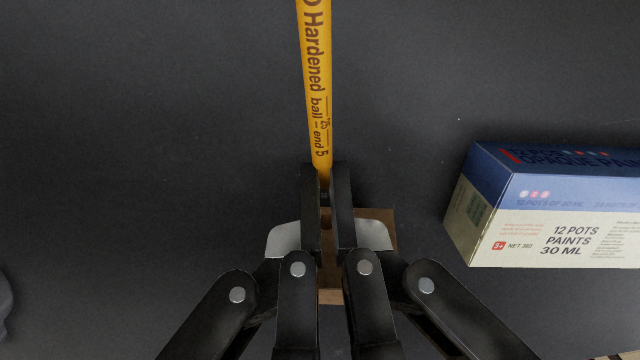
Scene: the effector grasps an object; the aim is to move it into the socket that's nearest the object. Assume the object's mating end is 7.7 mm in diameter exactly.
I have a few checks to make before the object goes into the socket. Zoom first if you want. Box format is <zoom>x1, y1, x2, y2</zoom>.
<zoom>280, 140, 380, 240</zoom>
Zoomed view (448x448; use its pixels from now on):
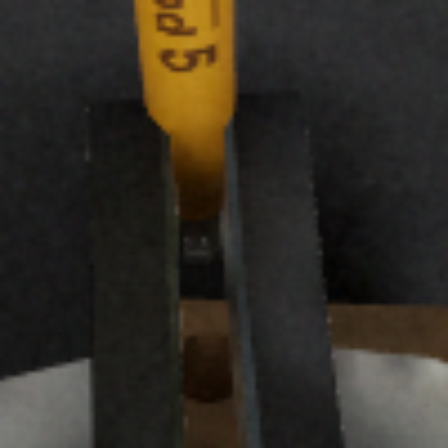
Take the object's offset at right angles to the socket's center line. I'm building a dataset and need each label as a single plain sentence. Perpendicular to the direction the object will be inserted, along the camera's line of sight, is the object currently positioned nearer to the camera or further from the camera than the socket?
It is positioned nearer to the camera.
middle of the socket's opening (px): [208, 366]
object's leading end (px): [198, 245]
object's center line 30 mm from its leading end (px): [187, 66]
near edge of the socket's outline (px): [206, 403]
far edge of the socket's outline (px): [210, 331]
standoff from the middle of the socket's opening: 3.3 cm
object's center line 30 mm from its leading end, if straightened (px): [207, 63]
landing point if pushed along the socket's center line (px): [191, 380]
